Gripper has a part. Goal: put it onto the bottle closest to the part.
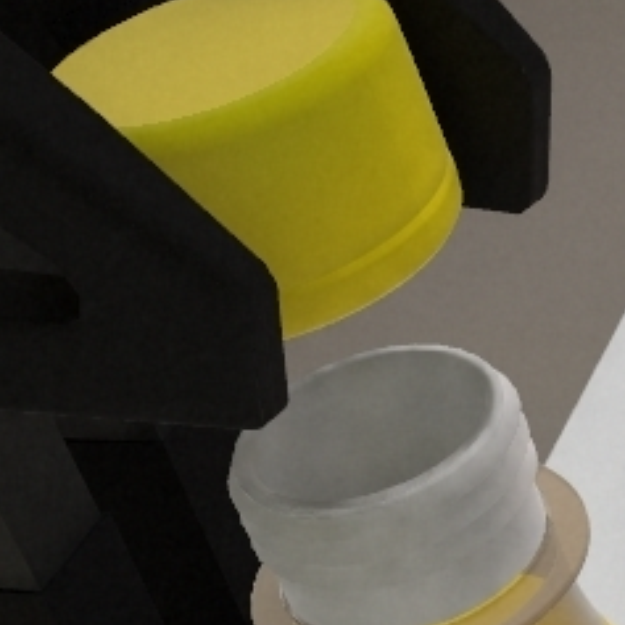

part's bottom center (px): (282, 252)
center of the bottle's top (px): (367, 424)
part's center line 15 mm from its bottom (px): (215, 83)
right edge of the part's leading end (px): (461, 187)
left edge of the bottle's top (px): (228, 475)
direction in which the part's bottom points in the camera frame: [0.22, 0.75, 0.63]
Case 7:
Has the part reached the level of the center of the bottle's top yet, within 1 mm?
no
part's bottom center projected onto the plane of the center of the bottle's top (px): (356, 442)
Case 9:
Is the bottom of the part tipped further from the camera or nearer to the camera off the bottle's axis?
nearer
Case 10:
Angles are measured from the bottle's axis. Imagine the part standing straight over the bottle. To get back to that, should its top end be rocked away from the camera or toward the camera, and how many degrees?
Toward the camera, 2 degrees.
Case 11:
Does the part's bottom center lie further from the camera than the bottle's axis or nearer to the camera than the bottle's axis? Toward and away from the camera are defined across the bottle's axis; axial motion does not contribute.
nearer
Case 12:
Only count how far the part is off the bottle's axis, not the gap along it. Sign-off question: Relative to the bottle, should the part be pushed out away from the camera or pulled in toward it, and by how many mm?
Out away from the camera, 2 mm
